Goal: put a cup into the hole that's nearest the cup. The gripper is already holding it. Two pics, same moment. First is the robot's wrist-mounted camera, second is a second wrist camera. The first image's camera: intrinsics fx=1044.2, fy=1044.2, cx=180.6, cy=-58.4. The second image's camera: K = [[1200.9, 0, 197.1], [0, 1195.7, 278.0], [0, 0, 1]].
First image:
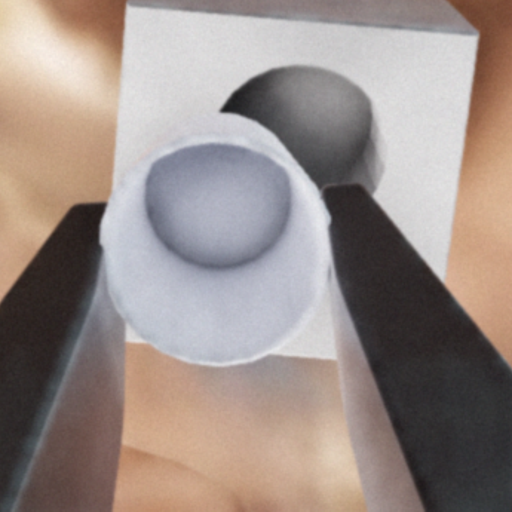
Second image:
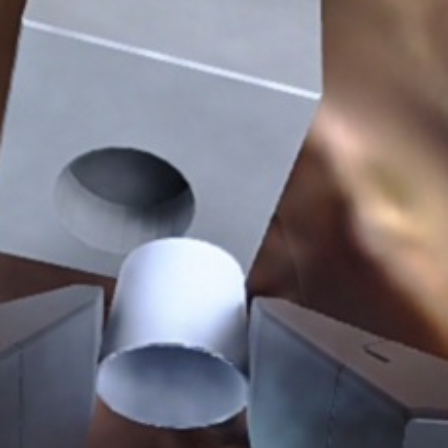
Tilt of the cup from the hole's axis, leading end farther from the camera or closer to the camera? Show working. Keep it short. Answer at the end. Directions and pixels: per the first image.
Leading end at (217, 192)
10 mm back along its center line: (216, 219)
If it were straight, that would be at (219, 232)
The difference has a component of 12.7 px closer to the camera
At about 9.3 px/mm, that's 12.7 / 9.3 = 1.4 mm
Its rear end leans asin(1.4 / 10) = 8° that way, so its leading end points farther from the camera
=> farther
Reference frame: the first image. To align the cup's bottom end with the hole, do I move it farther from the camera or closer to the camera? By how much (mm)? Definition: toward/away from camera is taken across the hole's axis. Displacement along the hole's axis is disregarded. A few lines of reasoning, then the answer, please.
The first image: leading end at (217, 192), hole at (298, 150)
The second image: leading end at (182, 275), hole at (124, 203)
Let g be the gap along the axis, d the offset away from the first image's camera, and s the offset to the right in the first image
s ≈ -10.0 mm
In the first image it looks 2.4 mm out along the axis: 0.37 g + 0.92 d + 0.09 s = 2.4
In the second image it looks 9.1 mm out along the axis: 0.66 g - 0.74 d + 0.1 s = 9.1
Solving: g = 13.3 mm, d = -1.8 mm
=> farther, 1.8 mm
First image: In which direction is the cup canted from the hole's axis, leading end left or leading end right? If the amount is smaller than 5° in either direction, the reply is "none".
none
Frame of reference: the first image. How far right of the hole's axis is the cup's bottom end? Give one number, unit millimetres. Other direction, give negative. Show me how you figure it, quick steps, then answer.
Leading end at (217, 192), hole at (298, 150)
Gap along the axis ≈ 13.3 mm
Pushed straight in, it lands at (216, 148)
Its miss has a component of 81.1 px left
Scale that way ≈ 8.13 px/mm
Offset = 81.1 / 8.13 = 10.0 mm
=> -10.0
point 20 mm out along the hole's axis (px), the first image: (315, 221)
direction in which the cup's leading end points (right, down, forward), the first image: [0.04, -0.04, 1.00]
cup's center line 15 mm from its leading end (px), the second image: (174, 360)
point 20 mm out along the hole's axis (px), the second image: (108, 295)
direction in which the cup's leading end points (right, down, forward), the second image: [0.06, -0.79, 0.61]
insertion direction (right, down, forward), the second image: [0.06, -0.70, 0.71]
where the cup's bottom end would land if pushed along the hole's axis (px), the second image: (188, 215)
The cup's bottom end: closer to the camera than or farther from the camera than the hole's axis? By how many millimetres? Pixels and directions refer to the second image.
farther, 0.7 mm
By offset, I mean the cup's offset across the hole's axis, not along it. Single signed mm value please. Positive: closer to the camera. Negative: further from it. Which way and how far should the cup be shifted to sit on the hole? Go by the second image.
0.7
